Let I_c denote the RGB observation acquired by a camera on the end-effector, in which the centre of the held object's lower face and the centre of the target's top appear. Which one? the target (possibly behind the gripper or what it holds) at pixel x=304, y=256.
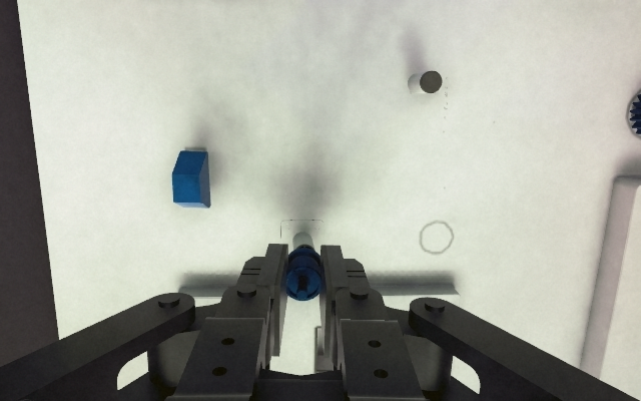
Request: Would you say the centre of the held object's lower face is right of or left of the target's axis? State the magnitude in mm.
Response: left, 0.6 mm

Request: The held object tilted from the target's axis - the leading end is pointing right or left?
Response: right

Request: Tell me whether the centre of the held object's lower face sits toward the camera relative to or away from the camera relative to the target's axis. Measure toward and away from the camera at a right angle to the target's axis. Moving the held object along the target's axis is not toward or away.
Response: away

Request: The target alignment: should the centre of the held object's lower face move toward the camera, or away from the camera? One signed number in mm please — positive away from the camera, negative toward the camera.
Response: -2.6

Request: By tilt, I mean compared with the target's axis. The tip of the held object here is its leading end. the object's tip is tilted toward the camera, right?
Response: yes

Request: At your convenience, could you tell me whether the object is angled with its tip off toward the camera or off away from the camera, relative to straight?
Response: Toward

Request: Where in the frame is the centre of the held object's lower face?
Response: [304, 264]

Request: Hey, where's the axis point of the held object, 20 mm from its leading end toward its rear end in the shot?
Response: [303, 290]

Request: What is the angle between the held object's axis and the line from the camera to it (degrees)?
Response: 26°

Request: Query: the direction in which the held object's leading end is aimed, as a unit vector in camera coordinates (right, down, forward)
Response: [-0.02, -0.30, 0.95]

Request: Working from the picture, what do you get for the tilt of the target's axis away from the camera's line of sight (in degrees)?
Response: 21°

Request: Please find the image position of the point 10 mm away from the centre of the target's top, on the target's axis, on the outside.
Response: [306, 266]
